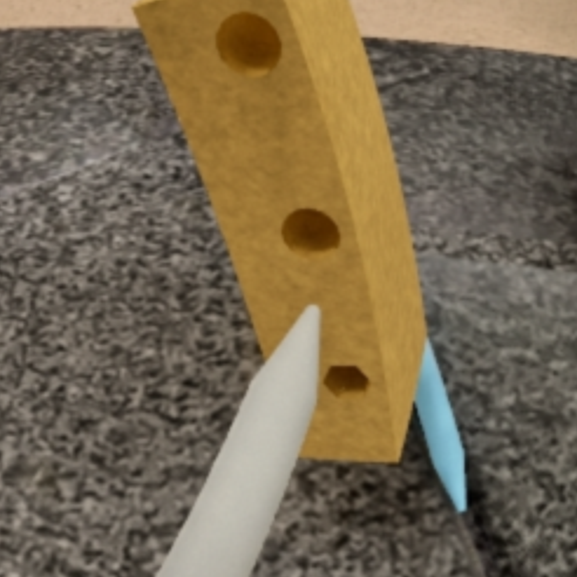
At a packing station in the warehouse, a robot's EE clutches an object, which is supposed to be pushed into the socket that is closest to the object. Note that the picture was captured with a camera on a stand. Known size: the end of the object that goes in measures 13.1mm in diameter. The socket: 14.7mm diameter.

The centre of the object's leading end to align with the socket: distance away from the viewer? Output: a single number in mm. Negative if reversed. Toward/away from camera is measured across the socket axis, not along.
5
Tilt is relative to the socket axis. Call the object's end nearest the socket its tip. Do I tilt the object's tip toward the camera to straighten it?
No.
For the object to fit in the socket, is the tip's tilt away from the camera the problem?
No
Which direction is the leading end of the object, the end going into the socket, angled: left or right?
left
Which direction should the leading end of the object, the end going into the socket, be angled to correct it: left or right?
right
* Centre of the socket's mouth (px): x=310, y=234
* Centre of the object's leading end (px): x=313, y=310
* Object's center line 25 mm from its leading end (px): x=278, y=408
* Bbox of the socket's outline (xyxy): [281, 208, 340, 260]
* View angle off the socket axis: 37 deg
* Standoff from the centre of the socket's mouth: 29 mm
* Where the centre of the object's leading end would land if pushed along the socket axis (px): x=341, y=229
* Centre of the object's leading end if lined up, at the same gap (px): x=277, y=313
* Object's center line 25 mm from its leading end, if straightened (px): x=277, y=398
